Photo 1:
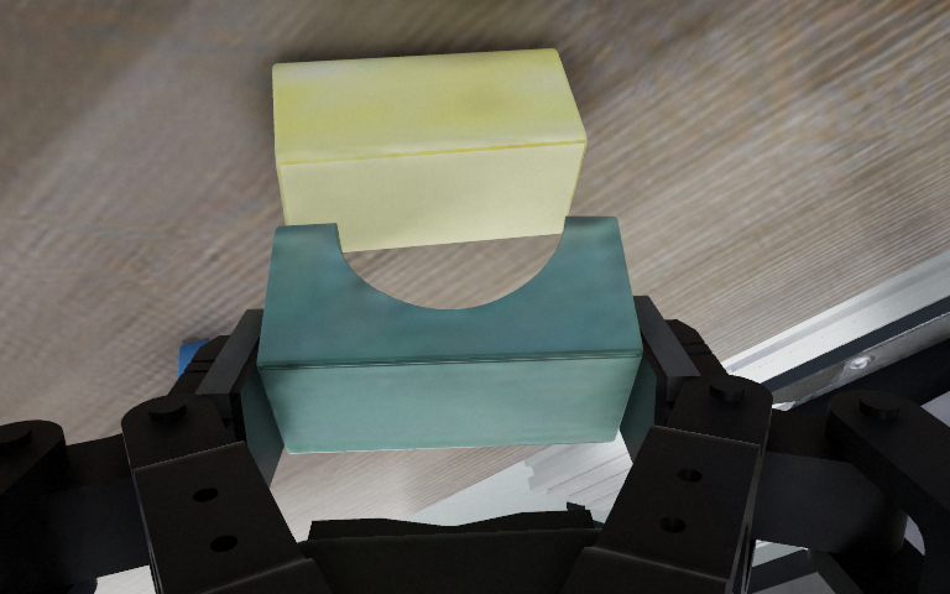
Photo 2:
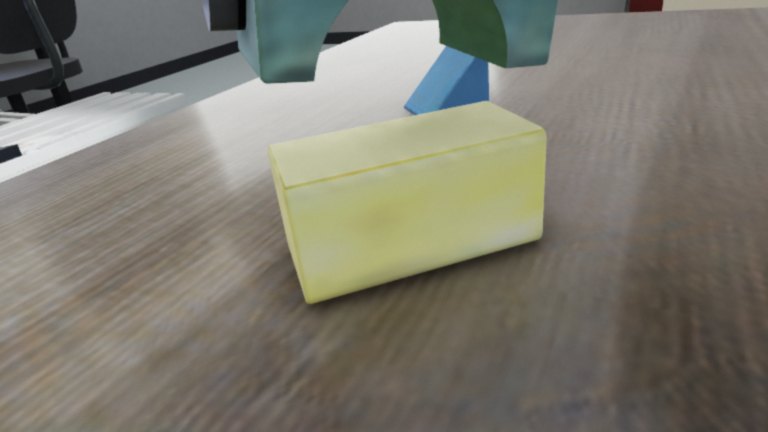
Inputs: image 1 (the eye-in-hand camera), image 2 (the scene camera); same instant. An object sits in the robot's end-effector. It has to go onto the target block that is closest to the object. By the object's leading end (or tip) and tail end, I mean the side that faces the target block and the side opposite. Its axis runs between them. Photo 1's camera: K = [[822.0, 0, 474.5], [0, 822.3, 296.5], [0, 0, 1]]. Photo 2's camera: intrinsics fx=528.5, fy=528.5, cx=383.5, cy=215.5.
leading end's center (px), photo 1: [447, 272]
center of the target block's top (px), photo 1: [433, 203]
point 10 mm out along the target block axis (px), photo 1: [440, 241]
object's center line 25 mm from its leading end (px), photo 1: [450, 384]
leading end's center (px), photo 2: [391, 58]
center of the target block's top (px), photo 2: [400, 136]
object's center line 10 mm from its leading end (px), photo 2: [393, 9]
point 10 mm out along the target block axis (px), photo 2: [396, 93]
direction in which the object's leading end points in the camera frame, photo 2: [-0.03, 0.88, 0.47]
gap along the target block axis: 18 mm
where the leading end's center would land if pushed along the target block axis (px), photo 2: [399, 136]
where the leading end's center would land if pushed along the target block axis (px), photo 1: [435, 203]
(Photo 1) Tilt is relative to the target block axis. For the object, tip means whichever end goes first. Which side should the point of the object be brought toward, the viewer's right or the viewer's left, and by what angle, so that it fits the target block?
The viewer's left, 7°
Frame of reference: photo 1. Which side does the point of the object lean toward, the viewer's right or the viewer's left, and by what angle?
The viewer's right, 7°
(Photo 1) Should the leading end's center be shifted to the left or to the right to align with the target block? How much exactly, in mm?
0 mm
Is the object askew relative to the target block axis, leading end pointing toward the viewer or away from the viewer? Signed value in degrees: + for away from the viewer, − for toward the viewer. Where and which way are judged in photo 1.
4
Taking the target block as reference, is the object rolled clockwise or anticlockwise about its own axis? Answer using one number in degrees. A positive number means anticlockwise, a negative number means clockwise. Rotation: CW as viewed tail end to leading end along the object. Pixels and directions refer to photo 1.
3
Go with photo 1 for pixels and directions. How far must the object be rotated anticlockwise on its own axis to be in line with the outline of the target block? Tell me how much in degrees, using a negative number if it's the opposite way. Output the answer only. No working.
-3
